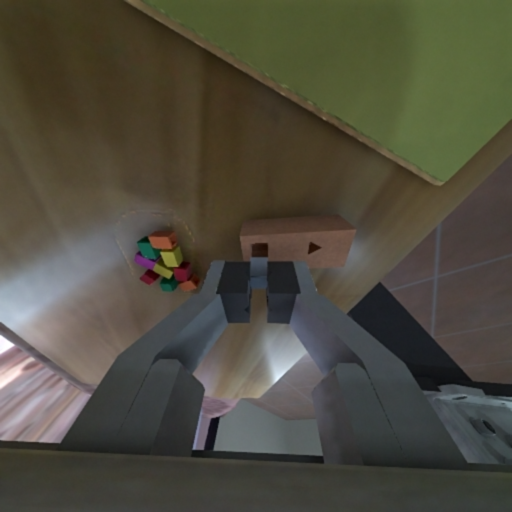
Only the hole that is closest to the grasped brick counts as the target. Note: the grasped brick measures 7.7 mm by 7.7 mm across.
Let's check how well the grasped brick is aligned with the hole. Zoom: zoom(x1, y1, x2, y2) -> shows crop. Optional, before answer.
zoom(220, 210, 320, 310)
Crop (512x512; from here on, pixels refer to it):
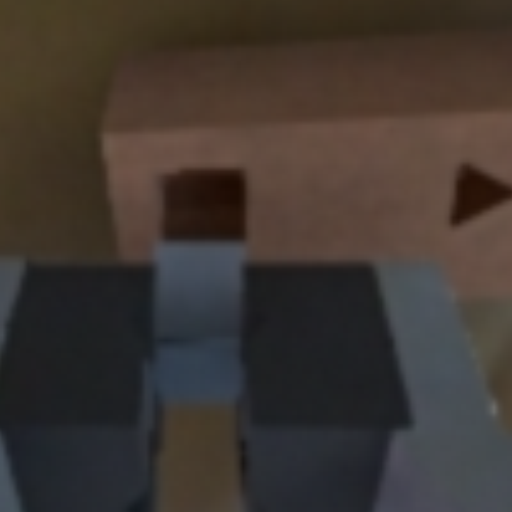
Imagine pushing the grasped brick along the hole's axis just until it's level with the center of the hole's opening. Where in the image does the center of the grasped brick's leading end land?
(201, 231)
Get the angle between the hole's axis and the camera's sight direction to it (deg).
32
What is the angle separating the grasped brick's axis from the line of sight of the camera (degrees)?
42
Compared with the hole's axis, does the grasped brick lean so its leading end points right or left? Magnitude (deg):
0°
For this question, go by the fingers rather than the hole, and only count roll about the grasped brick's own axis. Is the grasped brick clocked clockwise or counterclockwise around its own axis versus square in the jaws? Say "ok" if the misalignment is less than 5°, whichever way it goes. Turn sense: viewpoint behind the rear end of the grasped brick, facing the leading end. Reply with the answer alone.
ok
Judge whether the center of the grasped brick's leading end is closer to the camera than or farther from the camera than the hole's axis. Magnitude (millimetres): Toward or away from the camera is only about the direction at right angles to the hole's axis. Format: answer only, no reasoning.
2.5 mm farther
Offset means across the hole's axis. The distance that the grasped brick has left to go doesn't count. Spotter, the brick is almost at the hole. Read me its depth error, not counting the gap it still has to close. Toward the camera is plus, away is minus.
-2.5 mm
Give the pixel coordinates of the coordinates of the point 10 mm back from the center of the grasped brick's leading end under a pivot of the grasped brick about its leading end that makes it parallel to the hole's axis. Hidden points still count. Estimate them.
(199, 354)
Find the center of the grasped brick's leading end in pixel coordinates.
(200, 275)
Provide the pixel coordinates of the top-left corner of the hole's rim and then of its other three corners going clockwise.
(152, 172), (244, 167), (247, 243), (161, 247)
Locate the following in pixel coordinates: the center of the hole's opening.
(201, 209)
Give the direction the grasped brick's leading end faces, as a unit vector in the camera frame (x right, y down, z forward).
[0.03, -0.63, 0.77]
